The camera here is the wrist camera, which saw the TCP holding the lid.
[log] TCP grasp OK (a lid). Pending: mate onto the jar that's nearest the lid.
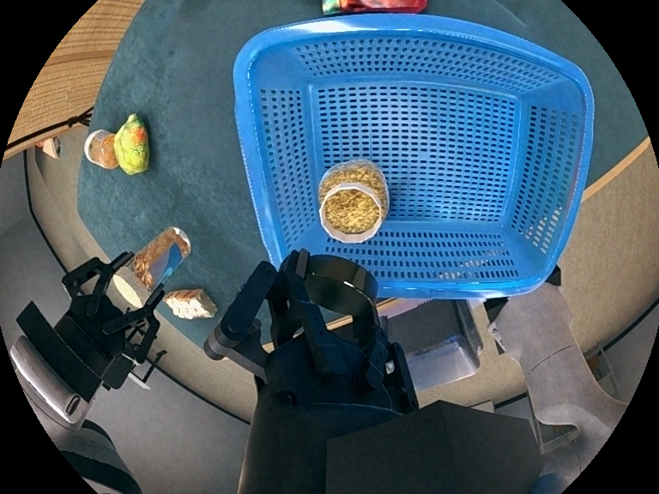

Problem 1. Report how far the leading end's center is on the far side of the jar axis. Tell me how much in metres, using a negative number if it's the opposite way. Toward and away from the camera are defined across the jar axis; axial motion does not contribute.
0.0304
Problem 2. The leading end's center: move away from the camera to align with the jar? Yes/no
no
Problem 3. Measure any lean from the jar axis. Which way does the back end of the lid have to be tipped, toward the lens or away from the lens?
Toward the lens
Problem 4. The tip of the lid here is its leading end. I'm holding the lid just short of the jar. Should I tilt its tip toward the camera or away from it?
Away from the camera.
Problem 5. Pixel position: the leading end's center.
(340, 278)
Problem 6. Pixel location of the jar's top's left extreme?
(319, 211)
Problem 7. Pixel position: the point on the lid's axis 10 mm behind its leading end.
(336, 289)
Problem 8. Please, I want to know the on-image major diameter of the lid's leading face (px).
80 px
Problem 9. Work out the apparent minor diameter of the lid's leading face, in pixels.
37 px
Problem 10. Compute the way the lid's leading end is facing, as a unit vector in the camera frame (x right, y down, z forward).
[0.35, -0.76, 0.54]
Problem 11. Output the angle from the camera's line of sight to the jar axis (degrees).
26°
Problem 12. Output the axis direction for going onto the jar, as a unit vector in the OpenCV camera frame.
[0.16, -0.54, 0.83]
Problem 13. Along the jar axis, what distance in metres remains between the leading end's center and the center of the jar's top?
0.0509 m
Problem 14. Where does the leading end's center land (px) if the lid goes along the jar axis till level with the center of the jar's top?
(346, 244)
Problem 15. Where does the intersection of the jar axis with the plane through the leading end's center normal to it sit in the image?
(344, 246)
